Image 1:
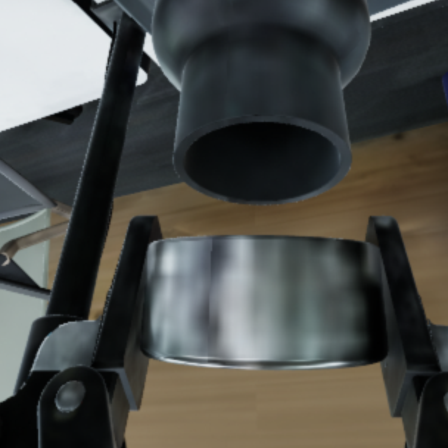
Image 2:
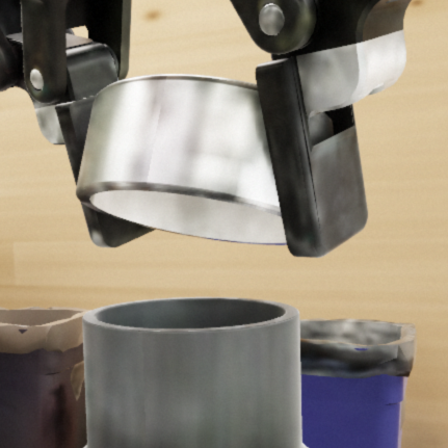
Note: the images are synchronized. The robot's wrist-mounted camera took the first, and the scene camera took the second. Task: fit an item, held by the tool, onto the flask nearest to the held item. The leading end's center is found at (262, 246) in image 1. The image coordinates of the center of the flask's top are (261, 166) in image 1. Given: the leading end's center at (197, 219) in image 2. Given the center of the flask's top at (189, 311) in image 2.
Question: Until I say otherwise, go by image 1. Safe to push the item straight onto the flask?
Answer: No. Tilt the item's tail end 16° nearer to the camera, pivoting on its leading end. Move the item 3.5 mm nearer to the camera. Then guide it straight on.
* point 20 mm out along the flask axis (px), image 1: (263, 239)
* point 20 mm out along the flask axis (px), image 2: (186, 222)
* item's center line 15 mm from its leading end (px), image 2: (208, 155)
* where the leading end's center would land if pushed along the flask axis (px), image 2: (200, 309)
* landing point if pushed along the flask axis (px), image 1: (261, 172)
